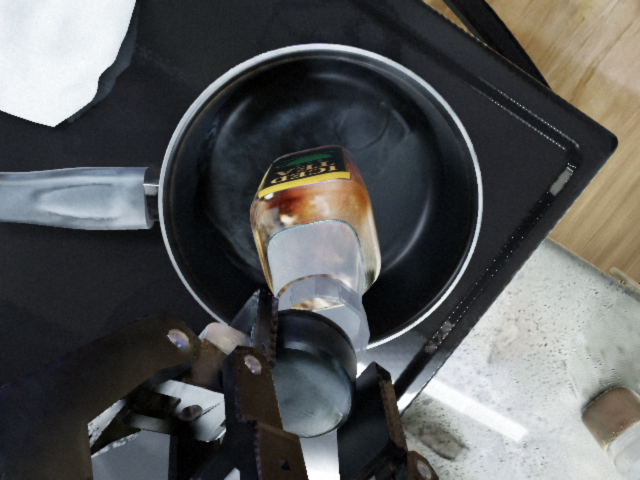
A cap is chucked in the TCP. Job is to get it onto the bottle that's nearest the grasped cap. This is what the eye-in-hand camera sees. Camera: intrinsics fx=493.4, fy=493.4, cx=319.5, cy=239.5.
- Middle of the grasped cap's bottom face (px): (301, 355)
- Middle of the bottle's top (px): (320, 338)
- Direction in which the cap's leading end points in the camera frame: [0.08, -0.44, 0.89]
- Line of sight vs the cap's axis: 40°
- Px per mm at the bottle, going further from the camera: 2.5
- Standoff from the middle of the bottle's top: 5.0 mm
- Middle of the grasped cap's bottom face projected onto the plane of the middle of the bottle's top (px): (302, 347)

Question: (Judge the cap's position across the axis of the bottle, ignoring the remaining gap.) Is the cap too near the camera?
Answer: No

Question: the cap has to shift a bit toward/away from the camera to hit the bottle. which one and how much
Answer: toward, 3.8 mm

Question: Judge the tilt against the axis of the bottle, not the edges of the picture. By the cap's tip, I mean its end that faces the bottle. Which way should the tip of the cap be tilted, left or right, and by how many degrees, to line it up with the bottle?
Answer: Left, 5 degrees

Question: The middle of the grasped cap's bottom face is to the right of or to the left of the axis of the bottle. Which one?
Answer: Left

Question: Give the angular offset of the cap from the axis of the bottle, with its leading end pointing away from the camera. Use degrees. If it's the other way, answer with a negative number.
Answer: -6
